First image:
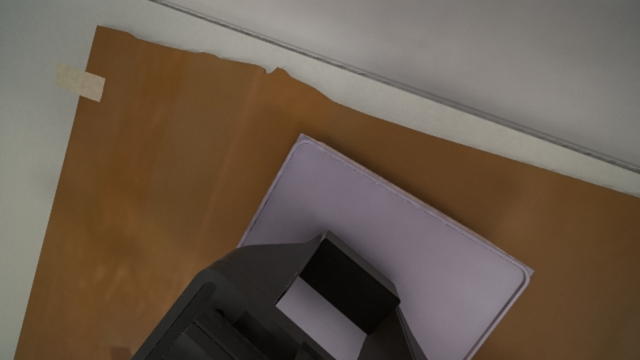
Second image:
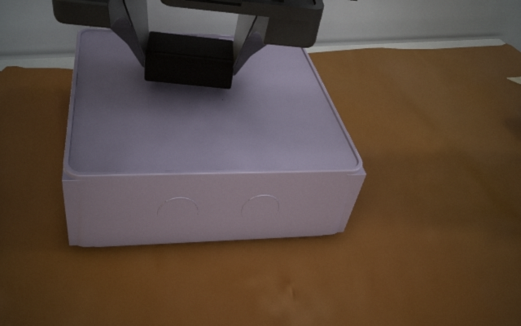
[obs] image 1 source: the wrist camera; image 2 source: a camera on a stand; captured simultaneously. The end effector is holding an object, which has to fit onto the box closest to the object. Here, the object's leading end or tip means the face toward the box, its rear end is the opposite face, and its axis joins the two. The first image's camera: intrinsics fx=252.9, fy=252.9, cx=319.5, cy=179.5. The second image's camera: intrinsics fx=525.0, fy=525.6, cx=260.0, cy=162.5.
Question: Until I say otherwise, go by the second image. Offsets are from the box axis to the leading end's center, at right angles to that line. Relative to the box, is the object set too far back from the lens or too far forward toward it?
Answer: Too far back from the lens, 12.2 mm.

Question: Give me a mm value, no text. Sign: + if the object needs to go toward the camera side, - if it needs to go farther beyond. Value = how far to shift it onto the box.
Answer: 12.2

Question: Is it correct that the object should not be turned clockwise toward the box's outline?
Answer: Yes

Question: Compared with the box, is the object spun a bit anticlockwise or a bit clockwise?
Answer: clockwise

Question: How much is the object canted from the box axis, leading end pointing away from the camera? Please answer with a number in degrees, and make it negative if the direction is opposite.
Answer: -1.4

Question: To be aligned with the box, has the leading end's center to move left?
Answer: No

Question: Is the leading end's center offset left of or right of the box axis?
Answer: Left
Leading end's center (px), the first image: (347, 272)
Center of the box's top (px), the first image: (350, 297)
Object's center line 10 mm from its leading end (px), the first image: (347, 279)
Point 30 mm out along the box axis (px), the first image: (349, 330)
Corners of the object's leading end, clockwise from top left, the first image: (328, 228), (396, 284), (367, 315), (301, 260)
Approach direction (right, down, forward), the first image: [0.13, -0.08, 0.99]
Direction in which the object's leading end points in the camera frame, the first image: [0.12, -0.06, 0.99]
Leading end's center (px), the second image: (189, 74)
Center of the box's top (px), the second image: (208, 93)
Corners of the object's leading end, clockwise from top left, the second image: (148, 59), (230, 68), (231, 90), (143, 82)
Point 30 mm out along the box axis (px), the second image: (213, 47)
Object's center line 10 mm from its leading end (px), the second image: (190, 60)
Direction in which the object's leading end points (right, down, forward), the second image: [-0.15, 0.76, 0.63]
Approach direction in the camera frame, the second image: [-0.16, 0.74, 0.65]
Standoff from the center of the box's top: 3.2 mm
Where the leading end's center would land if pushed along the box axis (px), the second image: (188, 79)
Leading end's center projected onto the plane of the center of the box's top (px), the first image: (347, 269)

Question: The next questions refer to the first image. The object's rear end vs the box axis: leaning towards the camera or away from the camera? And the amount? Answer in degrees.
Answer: 1.4° towards
